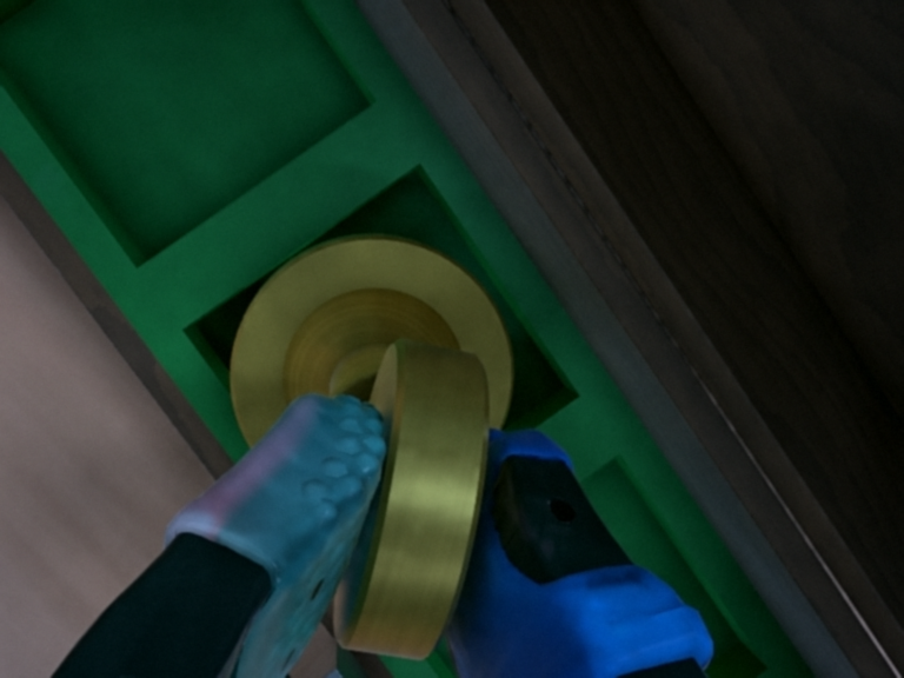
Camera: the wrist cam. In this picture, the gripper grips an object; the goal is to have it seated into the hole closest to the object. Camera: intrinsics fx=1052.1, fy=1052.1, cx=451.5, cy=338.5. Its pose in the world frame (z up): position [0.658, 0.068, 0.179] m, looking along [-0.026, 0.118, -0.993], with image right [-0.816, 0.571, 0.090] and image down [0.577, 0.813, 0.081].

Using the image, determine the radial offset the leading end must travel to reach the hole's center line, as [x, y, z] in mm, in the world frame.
[-1.9, 0.7, 0.0]
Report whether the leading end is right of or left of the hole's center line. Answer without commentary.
Left
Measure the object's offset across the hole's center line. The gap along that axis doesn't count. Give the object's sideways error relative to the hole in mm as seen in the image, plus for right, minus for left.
-2.0 mm
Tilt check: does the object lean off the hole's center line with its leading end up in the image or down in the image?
Up
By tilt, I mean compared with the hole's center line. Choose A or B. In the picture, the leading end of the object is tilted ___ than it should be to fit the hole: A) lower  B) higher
B
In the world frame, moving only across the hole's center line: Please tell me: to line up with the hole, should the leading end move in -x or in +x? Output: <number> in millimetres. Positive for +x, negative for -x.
-1.9
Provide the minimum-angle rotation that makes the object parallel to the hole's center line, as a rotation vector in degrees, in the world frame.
[5, -1, 0]
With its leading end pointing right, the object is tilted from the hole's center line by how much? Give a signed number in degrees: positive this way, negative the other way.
-2
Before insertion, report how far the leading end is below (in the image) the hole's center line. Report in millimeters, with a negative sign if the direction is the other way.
0.5
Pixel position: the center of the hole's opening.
(385, 363)
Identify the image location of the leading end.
(372, 370)
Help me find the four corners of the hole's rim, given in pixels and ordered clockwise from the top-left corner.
(179, 329), (420, 161), (582, 396), (350, 560)
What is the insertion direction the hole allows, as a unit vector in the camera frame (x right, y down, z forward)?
[-0.09, -0.08, 0.99]
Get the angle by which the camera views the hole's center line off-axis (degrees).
6°
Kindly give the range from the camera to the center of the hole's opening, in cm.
15.9 cm
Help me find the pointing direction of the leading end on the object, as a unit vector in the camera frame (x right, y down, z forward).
[-0.13, -0.17, 0.98]
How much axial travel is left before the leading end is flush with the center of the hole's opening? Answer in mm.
Unclear when looking along the axis: probably 0 to 17 mm. A side view would settle it.
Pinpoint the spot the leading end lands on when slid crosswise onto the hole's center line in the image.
(385, 366)
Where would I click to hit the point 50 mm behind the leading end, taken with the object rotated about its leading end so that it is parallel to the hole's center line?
(379, 426)
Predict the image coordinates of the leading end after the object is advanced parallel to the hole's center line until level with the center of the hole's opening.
(371, 366)
